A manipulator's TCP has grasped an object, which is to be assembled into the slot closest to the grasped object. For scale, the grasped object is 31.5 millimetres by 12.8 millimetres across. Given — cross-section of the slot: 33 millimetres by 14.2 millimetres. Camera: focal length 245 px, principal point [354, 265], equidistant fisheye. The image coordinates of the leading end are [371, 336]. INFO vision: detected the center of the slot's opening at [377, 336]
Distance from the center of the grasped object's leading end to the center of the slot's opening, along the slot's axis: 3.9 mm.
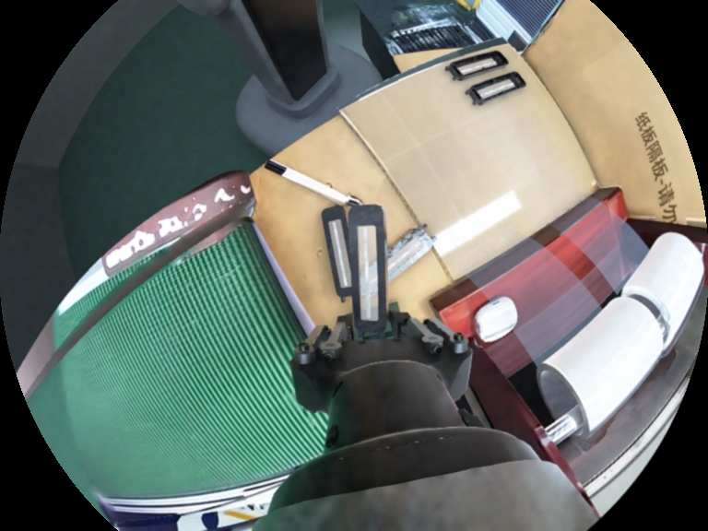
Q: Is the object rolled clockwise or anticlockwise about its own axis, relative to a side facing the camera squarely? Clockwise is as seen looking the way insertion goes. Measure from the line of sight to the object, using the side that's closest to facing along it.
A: Clockwise
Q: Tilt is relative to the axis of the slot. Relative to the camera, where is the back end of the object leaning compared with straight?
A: Toward the camera
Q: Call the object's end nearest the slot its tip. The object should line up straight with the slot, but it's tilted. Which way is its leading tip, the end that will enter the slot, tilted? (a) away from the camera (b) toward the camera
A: a
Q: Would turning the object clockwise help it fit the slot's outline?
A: No.
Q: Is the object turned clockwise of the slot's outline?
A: Yes.
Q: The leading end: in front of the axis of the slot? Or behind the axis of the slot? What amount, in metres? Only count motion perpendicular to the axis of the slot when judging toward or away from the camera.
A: Hard to tell from this view: somewhere between 0.0070 m in front and 0.0040 m behind. I'd look again from closer, or from another side.
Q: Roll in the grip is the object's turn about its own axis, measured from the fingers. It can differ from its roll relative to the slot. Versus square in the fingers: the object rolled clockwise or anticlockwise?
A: Clockwise
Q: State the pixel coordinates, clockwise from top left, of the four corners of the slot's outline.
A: [362, 337], [393, 330], [394, 336], [360, 343]
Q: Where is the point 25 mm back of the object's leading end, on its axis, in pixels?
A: [371, 312]
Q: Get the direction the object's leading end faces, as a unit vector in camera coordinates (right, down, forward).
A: [0.05, 0.99, 0.15]
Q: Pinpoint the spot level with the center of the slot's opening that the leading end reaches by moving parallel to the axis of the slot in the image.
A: [372, 340]
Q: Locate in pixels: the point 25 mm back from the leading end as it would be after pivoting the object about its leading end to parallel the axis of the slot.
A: [364, 313]
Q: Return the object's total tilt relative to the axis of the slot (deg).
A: 14
